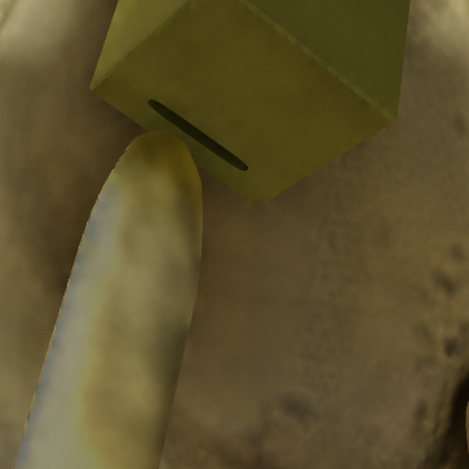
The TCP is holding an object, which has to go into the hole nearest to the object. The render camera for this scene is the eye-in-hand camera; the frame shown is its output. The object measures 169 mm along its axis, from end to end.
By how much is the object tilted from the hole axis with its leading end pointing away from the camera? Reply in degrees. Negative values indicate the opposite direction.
+1.3

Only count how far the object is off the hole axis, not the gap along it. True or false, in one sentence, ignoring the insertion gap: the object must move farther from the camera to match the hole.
True, it must move farther from the camera.
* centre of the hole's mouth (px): (198, 136)
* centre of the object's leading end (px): (174, 137)
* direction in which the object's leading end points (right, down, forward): [0.18, -0.78, 0.59]
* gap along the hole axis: 0.0070 m
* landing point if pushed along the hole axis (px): (184, 101)
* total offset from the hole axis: 0.0070 m
